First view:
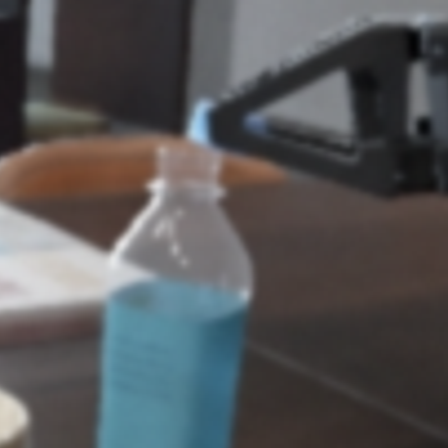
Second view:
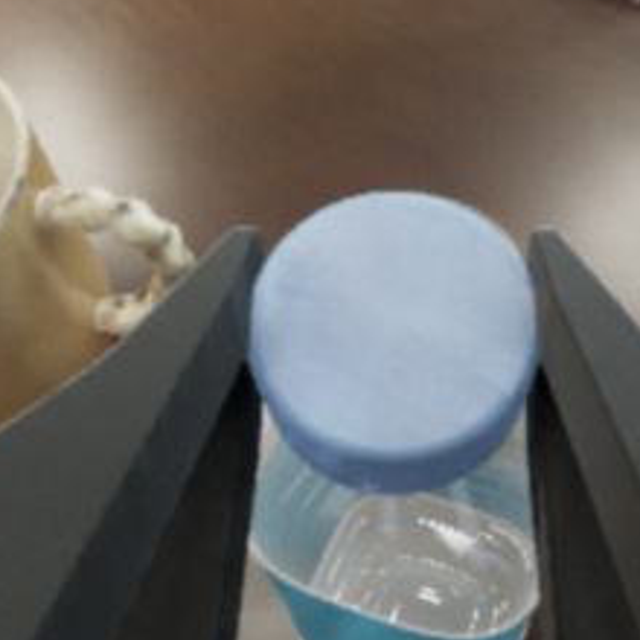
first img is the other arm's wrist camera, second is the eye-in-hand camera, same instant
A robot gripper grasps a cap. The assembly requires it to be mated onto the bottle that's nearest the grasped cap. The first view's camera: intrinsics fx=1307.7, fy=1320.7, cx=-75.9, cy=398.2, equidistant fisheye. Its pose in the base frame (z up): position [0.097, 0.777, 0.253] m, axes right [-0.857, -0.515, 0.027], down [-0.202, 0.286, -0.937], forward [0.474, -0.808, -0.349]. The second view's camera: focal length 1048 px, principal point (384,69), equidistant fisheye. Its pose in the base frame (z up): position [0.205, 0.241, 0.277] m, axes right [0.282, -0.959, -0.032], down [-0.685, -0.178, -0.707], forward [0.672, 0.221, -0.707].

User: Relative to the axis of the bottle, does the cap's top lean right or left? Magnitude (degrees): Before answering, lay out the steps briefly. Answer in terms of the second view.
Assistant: Leading end at (395,366)
10 mm back along its center line: (393,337)
If it were straight, that would be at (392,321)
The difference has a component of 0.7 px right
At about 9.43 px/mm, that's 0.7 / 9.43 = 0.1 mm
Its top leans asin(0.1 / 10) = 1° that way, so its leading end points left
=> Right, 1°
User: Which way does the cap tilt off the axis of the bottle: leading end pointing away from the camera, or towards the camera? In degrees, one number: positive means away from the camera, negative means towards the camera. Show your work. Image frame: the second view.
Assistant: Leading end at (395,366)
10 mm back along its center line: (393,337)
If it were straight, that would be at (392,321)
The difference has a component of 15.6 px towards the camera
At about 8.01 px/mm, that's 15.6 / 8.01 = 1.9 mm
Its top leans asin(1.9 / 10) = 11° that way, so its leading end points away from the camera
=> 11
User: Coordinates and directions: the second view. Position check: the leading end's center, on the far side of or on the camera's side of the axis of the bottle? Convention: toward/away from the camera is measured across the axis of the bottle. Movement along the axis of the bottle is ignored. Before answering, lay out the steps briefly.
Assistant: The second view: leading end at (395,366), bottle at (419,276)
The first view: leading end at (224,147), bottle at (189,150)
Let g be the gap along the axis, d the offset away from the second view's camera, and s the offset to the right in the second view
s ≈ -3.1 mm
In the second view it looks -10.3 mm out along the axis: 0.55 g + 0.83 d + 0.02 s = -10.3
In the first view it looks 2.3 mm out along the axis: 0.99 g + 0.01 d + 0.16 s = 2.3
Solving: g = 3.0 mm, d = -14.3 mm
=> Camera's side
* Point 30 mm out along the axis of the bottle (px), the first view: (194,78)
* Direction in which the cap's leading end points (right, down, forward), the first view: [-0.22, 0.90, 0.38]
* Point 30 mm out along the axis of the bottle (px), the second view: (417,114)
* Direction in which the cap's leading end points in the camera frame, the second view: [0.02, 0.56, 0.83]
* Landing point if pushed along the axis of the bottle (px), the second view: (395,378)
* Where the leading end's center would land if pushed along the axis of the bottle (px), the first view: (223,154)
